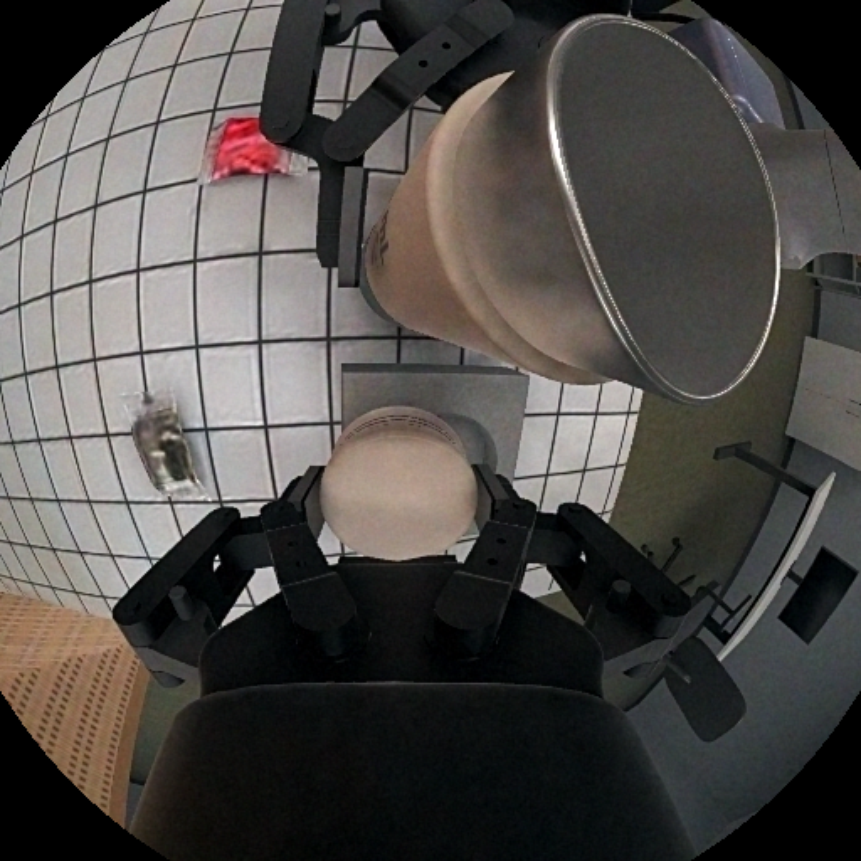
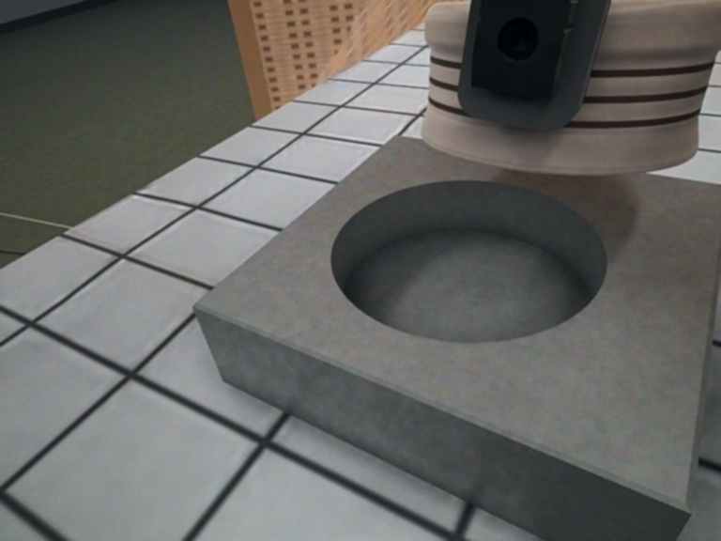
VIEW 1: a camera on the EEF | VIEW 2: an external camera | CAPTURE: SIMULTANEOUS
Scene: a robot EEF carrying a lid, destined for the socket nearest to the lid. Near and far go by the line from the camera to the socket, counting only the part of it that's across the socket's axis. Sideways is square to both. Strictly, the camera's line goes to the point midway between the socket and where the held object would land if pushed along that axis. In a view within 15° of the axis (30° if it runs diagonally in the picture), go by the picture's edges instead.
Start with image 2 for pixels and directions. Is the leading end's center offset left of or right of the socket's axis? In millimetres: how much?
Right, 19 mm
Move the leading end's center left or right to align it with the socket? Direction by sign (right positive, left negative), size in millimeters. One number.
-19
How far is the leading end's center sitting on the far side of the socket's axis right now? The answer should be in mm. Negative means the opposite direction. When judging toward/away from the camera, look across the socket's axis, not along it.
24
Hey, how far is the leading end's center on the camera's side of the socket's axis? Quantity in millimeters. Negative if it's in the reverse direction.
-24
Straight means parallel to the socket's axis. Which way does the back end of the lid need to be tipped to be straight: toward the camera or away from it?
The back end needs to be tipped toward the camera.
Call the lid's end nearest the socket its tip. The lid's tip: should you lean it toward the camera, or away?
away
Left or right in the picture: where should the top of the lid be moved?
Left
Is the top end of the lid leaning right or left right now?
Right
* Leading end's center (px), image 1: (398, 471)
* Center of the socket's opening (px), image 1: (443, 471)
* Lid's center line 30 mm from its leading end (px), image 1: (398, 506)
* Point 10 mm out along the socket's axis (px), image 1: (448, 479)
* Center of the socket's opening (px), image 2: (462, 245)
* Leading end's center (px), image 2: (548, 137)
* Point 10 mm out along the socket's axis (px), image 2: (463, 211)
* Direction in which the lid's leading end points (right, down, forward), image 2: [0.02, 0.88, 0.47]
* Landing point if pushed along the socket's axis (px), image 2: (540, 198)
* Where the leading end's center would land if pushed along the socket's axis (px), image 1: (392, 455)
